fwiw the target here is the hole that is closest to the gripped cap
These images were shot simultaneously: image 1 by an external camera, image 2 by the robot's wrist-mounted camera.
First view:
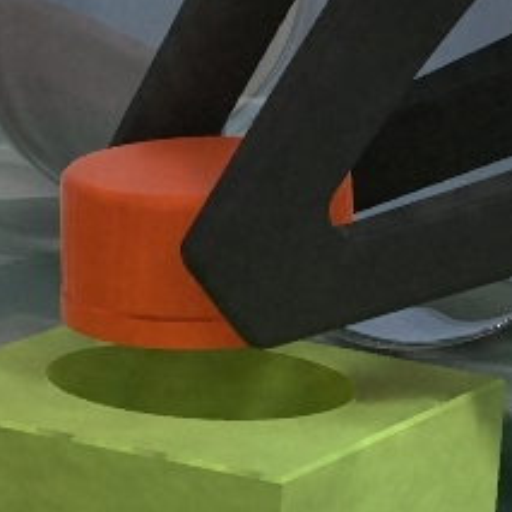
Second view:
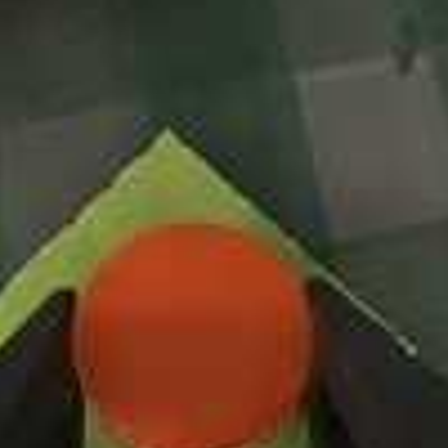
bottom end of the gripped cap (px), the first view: [210, 309]
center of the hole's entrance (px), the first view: [201, 380]
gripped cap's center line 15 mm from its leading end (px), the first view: [206, 178]
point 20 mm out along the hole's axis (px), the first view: [213, 204]
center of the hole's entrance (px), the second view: [194, 360]
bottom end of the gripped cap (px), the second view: [193, 358]
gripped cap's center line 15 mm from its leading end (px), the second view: [192, 336]
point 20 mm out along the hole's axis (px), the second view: [194, 347]
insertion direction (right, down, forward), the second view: [-0.01, 0.37, 0.93]
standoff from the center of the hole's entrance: 8.1 mm
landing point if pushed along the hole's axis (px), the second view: [193, 363]
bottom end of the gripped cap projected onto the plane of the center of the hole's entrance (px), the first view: [206, 380]
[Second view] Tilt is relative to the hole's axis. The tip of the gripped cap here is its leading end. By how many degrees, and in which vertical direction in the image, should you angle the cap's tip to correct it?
6° up
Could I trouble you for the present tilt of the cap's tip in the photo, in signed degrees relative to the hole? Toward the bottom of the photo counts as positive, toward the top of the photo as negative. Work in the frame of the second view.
+6°
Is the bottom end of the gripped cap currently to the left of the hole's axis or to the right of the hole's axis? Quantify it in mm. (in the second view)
left, 0.2 mm
